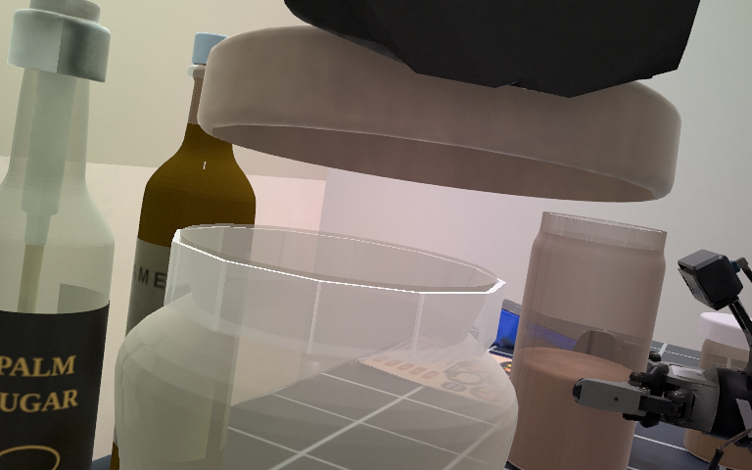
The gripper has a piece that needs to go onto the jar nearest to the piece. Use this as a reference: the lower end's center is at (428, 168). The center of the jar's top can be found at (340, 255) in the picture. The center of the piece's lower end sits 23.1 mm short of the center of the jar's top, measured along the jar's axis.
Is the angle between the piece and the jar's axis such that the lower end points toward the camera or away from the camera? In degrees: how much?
5° toward
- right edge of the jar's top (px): (503, 280)
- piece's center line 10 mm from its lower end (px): (434, 126)
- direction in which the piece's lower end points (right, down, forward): [-0.15, 0.99, 0.01]
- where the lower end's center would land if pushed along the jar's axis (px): (412, 266)
